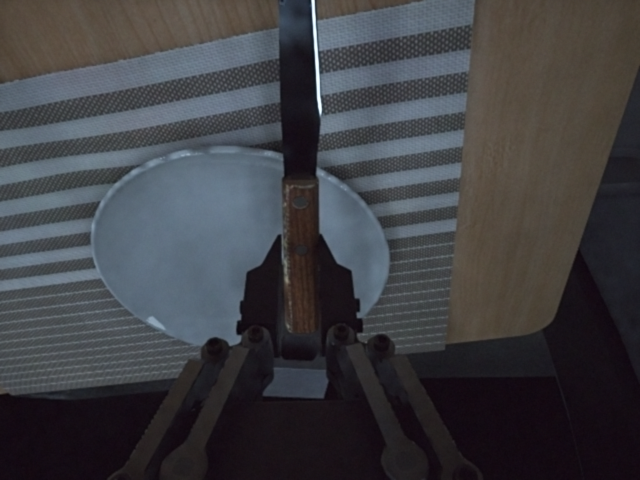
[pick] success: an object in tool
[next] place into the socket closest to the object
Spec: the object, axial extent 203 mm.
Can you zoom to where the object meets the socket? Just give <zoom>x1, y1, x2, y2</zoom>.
<zoom>220, 210, 400, 390</zoom>
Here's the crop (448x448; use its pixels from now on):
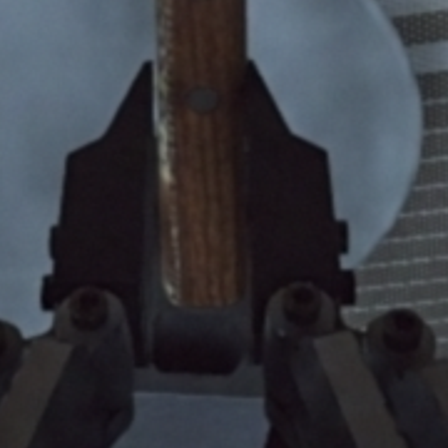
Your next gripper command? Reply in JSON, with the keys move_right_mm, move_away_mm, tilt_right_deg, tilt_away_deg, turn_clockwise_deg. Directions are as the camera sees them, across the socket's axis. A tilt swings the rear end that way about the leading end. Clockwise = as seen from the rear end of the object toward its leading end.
{"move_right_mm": -0.3, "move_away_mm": 3.3, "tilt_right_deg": 7, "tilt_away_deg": -1, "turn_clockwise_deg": 0}
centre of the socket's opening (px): (195, 343)
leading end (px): (206, 289)
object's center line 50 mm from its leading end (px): (203, 131)
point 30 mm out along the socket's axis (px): (208, 270)
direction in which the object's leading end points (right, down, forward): [-0.02, 0.75, 0.66]
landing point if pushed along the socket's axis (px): (194, 355)
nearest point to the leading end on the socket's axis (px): (207, 277)
